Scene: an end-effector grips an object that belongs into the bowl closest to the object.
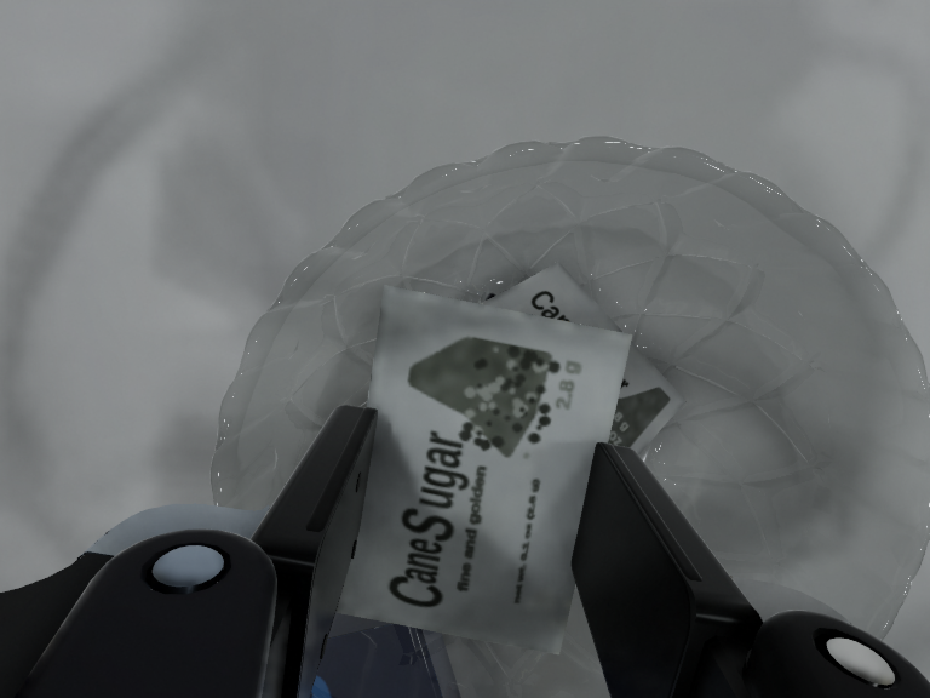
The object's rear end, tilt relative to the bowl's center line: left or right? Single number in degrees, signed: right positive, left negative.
-0.5

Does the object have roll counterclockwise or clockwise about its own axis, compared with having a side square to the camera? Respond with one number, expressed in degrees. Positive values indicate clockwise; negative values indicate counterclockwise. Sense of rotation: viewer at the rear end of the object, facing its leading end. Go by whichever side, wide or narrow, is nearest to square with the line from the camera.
12.7

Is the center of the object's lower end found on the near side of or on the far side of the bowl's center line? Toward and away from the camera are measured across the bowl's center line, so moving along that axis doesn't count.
Near side

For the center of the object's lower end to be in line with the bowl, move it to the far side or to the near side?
Far side

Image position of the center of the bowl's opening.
[574, 521]

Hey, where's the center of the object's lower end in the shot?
[478, 482]

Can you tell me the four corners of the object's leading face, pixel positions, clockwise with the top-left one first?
[384, 284], [638, 328], [558, 652], [336, 617]

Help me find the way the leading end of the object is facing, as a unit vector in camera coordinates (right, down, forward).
[0.00, -0.21, 0.98]

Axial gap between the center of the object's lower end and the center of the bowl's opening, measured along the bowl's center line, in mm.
5.1 mm

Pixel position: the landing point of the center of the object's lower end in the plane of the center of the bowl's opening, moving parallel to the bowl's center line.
[477, 468]
